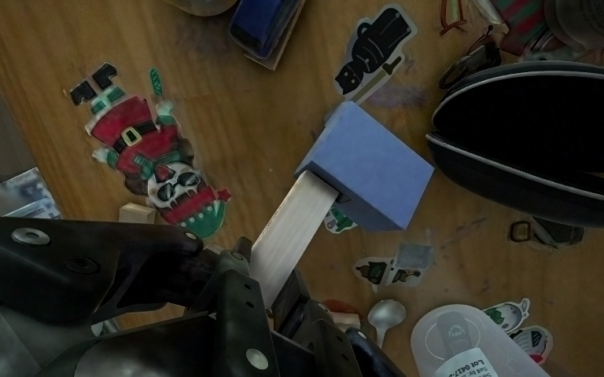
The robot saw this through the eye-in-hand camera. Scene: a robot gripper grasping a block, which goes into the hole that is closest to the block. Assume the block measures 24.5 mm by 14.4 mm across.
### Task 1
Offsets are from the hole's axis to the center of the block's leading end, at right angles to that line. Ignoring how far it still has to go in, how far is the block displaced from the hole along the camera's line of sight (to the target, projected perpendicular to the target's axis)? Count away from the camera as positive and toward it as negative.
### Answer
-5 mm

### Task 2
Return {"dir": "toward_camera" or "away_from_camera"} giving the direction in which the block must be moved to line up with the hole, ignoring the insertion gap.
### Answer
{"dir": "away_from_camera"}

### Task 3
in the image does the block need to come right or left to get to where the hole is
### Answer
right

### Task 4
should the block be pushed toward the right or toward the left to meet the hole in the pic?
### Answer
toward the right

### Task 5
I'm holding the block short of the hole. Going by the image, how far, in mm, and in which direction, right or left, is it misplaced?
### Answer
6 mm, left
